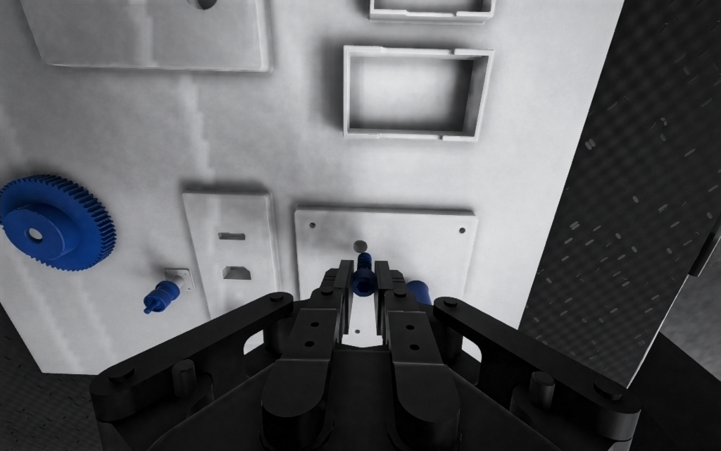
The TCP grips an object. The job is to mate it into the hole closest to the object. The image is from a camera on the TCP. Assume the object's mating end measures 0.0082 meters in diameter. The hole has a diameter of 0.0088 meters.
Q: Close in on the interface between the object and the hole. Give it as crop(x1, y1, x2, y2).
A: crop(320, 210, 420, 310)
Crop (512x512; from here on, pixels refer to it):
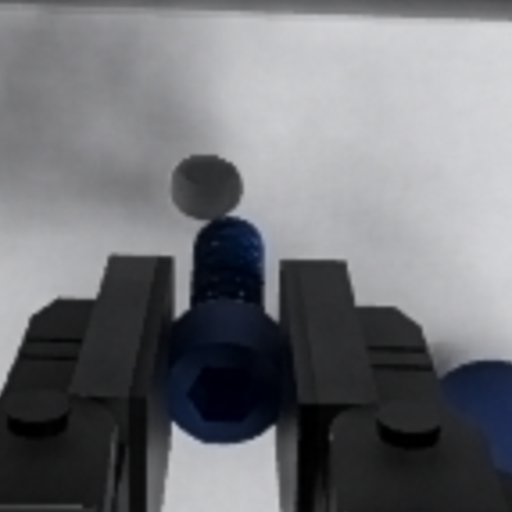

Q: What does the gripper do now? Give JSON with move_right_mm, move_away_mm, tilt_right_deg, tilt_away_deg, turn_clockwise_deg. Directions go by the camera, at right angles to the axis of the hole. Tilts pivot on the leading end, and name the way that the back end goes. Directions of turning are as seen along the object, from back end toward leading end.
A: {"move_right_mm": -3.0, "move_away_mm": -2.7, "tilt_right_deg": 0, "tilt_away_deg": -1, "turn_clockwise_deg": 0}
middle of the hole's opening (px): (205, 188)
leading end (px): (228, 245)
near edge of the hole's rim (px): (206, 155)
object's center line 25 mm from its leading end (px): (224, 375)
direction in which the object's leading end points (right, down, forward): [0.03, -0.43, 0.90]
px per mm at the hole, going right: 8.2
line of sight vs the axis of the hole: 29°
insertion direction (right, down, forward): [0.02, -0.41, 0.91]
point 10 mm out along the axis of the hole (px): (203, 229)
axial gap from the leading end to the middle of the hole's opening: 9.0 mm
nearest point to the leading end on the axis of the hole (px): (203, 225)
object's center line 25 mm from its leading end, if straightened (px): (226, 372)
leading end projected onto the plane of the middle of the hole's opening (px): (229, 208)
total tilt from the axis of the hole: 1°
